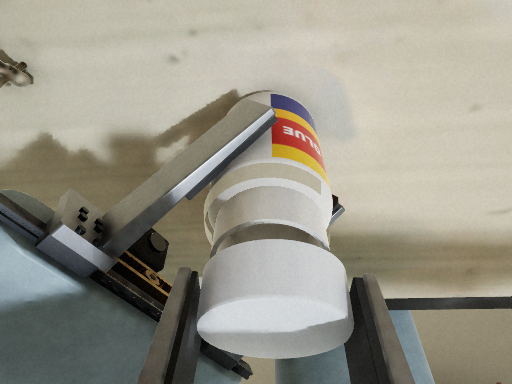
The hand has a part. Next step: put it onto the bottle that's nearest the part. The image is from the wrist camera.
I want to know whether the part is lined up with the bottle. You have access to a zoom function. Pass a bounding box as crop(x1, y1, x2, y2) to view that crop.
crop(130, 134, 380, 384)
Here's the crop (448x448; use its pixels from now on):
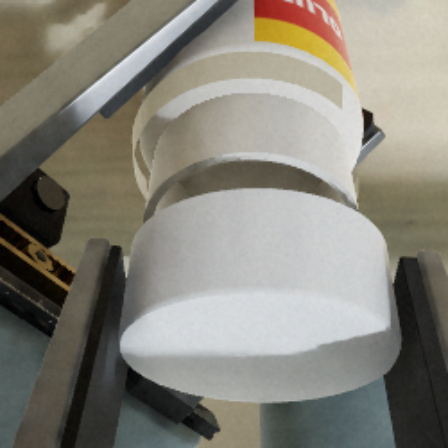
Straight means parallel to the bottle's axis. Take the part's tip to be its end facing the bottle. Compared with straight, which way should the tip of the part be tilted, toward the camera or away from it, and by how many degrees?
Away from the camera, 8°
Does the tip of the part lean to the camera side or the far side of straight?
It leans to the camera side, by 8°.
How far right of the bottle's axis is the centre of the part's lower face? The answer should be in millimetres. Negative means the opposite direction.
1.4
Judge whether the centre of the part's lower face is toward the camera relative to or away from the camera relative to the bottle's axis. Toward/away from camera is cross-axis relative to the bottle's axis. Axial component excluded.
away
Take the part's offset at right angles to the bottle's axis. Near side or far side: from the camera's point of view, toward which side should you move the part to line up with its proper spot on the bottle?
Near side
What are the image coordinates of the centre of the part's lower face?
(258, 261)
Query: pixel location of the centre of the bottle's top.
(250, 232)
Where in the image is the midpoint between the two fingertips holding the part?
(259, 297)
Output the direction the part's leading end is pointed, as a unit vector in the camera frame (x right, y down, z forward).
[0.03, -0.73, 0.68]
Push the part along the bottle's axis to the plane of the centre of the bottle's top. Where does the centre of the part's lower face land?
(257, 234)
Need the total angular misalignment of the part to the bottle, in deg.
8 degrees
